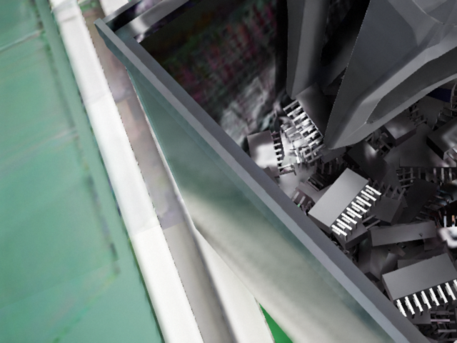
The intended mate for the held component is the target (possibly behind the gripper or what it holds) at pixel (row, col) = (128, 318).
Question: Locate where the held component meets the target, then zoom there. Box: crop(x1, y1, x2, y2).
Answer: crop(270, 60, 370, 160)
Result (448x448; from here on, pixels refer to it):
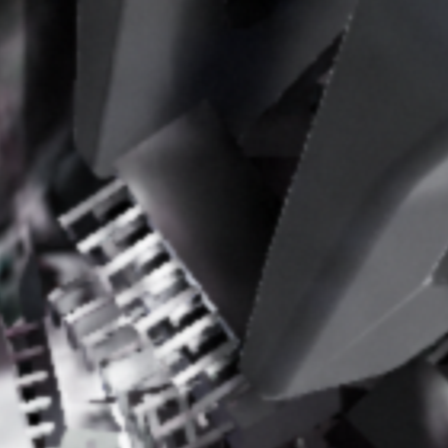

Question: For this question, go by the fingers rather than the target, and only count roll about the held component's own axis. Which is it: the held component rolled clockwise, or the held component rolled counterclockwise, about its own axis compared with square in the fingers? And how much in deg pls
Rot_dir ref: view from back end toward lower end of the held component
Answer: Clockwise, 1 degree

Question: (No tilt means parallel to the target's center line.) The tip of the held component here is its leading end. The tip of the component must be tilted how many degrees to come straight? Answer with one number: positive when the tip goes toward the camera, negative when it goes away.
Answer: +18°

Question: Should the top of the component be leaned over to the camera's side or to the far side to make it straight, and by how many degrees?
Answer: To the far side, 18 degrees.
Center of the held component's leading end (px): (210, 277)
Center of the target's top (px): (216, 308)
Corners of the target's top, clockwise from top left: (97, 244), (193, 191), (340, 374), (241, 430)
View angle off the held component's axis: 17 degrees
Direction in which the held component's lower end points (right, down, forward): [0.21, 0.22, 0.95]
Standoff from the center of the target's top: 4.1 mm
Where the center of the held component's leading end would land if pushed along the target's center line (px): (214, 308)
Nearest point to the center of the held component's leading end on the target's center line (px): (213, 277)
